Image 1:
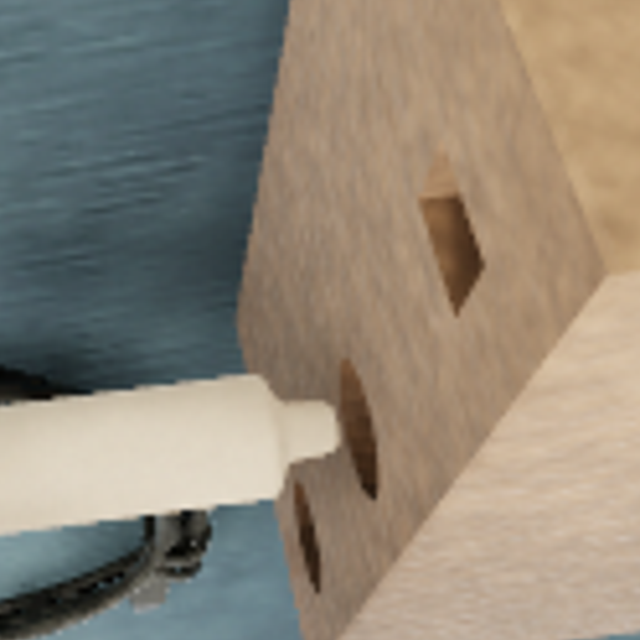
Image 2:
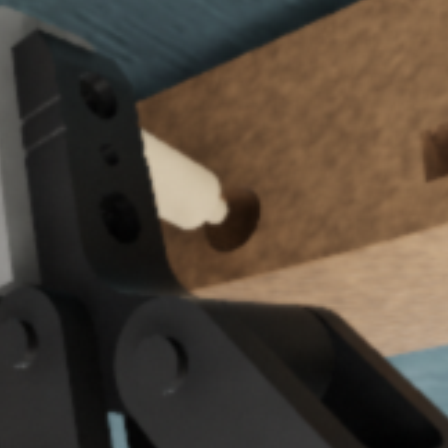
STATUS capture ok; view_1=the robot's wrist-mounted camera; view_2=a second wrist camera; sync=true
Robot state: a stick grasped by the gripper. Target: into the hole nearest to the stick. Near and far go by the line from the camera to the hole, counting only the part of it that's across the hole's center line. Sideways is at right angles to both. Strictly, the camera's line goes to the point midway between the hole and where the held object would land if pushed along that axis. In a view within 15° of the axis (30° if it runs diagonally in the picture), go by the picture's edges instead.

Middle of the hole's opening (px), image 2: (232, 218)
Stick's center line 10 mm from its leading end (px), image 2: (183, 192)
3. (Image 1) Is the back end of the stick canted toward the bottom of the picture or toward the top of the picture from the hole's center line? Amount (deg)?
Up, 1°
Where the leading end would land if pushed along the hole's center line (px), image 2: (226, 216)
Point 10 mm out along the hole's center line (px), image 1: (252, 441)
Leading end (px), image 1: (334, 426)
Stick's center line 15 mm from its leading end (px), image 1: (177, 446)
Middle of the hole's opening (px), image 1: (358, 427)
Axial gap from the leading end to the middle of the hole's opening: 1.8 mm
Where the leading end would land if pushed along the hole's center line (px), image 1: (353, 423)
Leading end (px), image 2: (219, 213)
